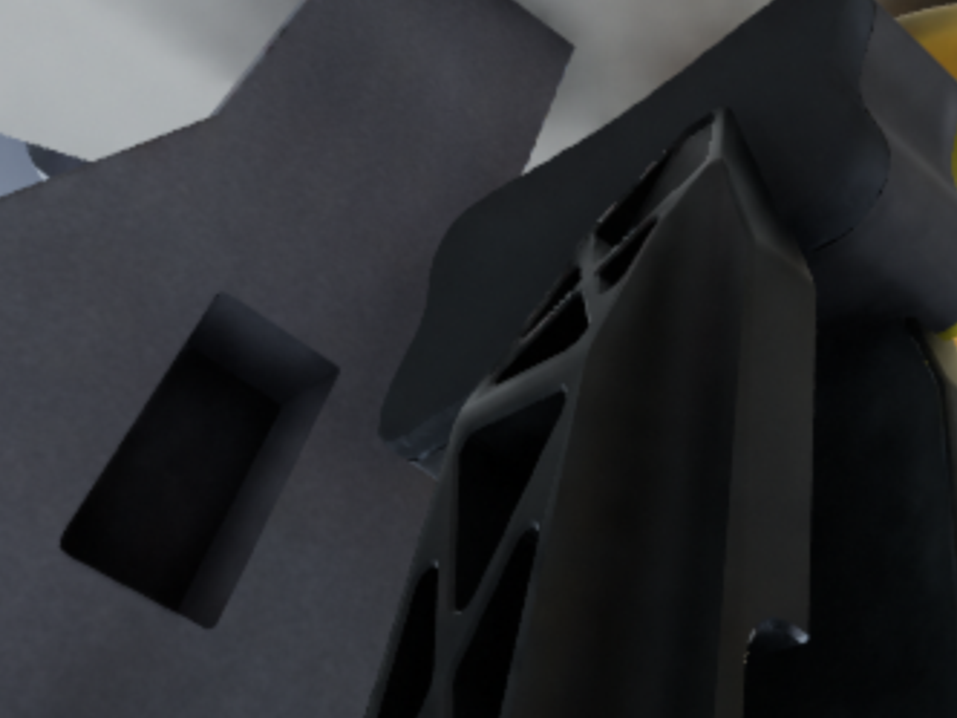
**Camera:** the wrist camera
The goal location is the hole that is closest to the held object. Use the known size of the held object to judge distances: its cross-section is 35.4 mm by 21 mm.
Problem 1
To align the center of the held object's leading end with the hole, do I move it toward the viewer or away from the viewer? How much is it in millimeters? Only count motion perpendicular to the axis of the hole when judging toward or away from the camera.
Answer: toward, 18.2 mm
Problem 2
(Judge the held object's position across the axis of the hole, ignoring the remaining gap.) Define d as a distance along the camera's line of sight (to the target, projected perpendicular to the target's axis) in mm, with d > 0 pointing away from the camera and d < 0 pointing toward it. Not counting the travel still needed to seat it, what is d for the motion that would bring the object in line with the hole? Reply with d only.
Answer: -18.2
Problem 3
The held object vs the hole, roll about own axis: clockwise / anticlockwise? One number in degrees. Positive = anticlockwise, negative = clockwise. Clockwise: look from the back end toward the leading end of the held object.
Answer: +1
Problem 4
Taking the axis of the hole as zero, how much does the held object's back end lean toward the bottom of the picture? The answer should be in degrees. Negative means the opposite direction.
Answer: 0
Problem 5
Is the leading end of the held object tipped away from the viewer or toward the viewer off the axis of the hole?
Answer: toward
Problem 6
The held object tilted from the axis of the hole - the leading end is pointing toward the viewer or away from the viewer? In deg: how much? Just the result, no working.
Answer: toward, 11 degrees
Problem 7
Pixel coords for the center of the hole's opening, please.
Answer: [214, 445]
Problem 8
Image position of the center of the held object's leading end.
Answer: [463, 368]
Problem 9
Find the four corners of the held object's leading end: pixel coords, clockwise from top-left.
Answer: [437, 234], [544, 315], [495, 523], [363, 435]
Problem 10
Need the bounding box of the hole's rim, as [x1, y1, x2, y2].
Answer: [53, 287, 345, 635]
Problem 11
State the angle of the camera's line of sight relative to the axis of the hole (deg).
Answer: 22 degrees
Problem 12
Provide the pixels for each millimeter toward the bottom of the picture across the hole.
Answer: 7.7
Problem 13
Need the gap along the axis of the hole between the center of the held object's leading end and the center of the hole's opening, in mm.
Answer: 33.1 mm
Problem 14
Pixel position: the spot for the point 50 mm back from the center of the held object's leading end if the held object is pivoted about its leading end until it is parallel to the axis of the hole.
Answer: [720, 228]
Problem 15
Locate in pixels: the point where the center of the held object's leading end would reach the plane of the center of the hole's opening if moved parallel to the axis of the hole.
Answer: [350, 430]
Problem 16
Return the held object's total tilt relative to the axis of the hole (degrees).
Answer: 11 degrees
